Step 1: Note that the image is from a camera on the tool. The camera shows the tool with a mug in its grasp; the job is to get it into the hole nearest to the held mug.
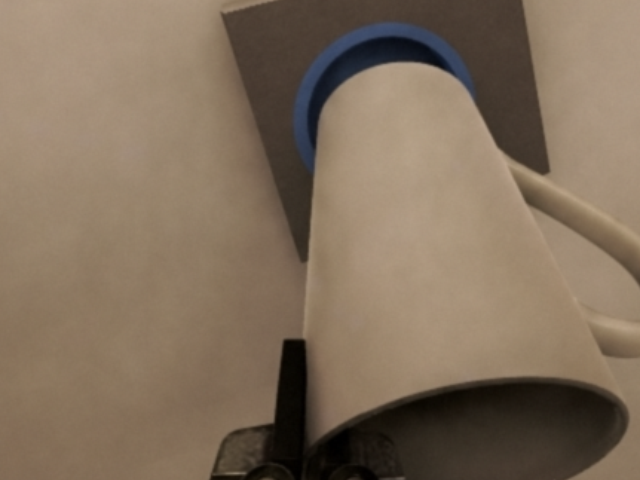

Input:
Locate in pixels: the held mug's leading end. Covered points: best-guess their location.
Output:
(397, 126)

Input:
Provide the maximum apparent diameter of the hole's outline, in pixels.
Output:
162

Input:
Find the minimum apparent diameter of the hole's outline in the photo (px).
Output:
149

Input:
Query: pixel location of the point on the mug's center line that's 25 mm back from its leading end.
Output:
(405, 166)

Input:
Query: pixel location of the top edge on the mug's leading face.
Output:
(402, 60)

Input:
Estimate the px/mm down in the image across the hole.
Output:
2.1

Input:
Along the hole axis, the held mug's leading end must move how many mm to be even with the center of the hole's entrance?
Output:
14.8 mm

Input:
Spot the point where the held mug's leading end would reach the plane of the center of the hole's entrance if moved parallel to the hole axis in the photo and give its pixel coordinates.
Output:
(388, 116)

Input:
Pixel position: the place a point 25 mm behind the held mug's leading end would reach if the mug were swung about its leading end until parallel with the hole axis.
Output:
(414, 144)

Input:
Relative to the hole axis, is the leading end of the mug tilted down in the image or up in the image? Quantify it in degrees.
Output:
24° up

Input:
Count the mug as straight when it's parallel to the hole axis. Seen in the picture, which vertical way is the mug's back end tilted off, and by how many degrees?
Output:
Down, 24°

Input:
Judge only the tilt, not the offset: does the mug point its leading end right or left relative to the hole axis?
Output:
right
